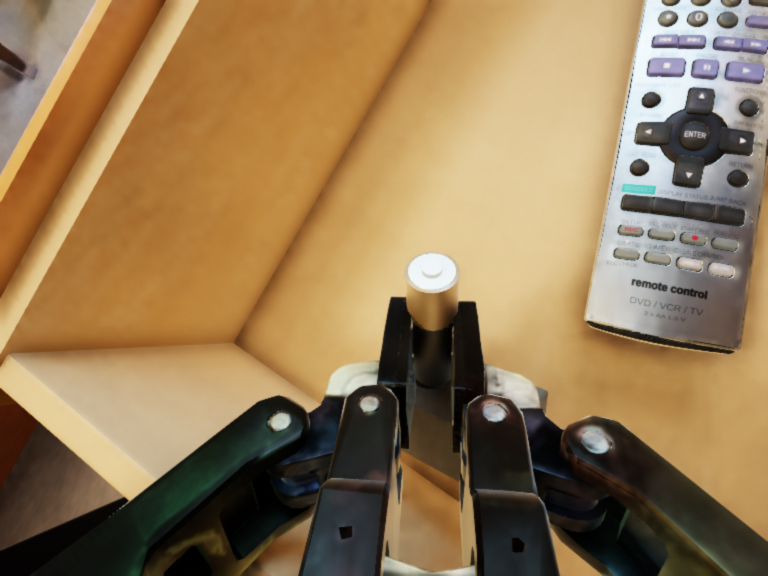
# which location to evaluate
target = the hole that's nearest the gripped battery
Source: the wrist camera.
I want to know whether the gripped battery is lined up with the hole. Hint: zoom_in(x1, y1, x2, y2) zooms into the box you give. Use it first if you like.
zoom_in(350, 230, 550, 430)
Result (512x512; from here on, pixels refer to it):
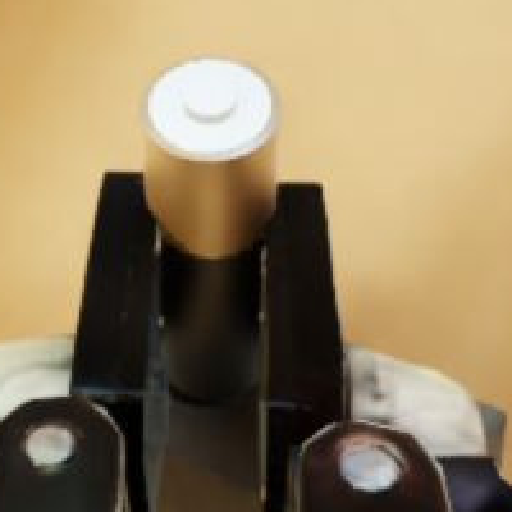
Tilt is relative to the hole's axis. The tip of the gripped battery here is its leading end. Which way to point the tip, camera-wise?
Toward the camera.
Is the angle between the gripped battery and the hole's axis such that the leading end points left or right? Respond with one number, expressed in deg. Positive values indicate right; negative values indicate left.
0
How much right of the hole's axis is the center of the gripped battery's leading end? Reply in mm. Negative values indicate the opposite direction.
0.3
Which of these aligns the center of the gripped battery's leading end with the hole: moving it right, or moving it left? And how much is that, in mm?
left, 0.3 mm
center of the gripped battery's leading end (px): (212, 352)
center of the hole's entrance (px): (210, 369)
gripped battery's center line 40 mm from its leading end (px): (210, 155)
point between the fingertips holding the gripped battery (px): (211, 252)
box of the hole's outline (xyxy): [151, 334, 269, 407]
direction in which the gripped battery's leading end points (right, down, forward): [0.08, 0.64, 0.76]
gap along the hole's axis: 2.9 mm
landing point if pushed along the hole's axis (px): (213, 370)
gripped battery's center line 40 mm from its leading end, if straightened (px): (205, 67)
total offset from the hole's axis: 0.4 mm
